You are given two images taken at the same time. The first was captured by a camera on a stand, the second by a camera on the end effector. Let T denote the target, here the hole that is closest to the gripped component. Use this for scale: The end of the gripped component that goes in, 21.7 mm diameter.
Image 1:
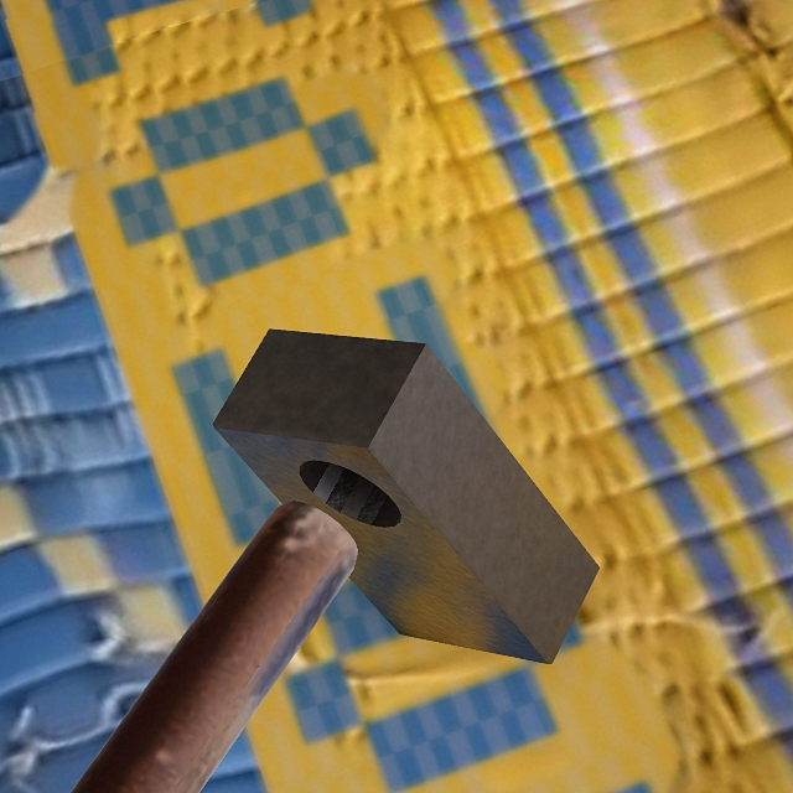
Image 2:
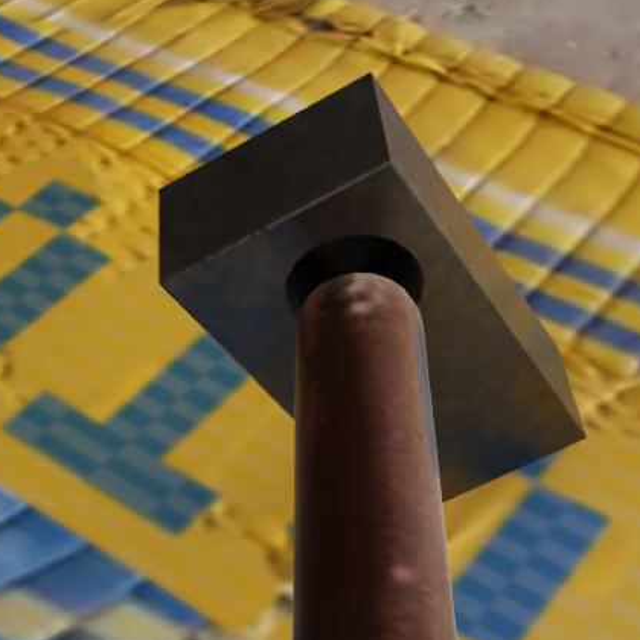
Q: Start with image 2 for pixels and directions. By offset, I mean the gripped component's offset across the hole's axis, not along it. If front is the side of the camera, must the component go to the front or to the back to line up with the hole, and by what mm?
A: To the back, 5 mm.
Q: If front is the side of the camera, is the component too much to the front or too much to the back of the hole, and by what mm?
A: Too much to the front, 5 mm.
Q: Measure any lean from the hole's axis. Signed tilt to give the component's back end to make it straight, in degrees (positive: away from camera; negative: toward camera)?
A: +4.3°
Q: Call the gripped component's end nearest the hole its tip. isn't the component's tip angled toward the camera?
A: no
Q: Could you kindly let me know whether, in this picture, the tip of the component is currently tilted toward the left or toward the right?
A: The tip is tilted toward the right.
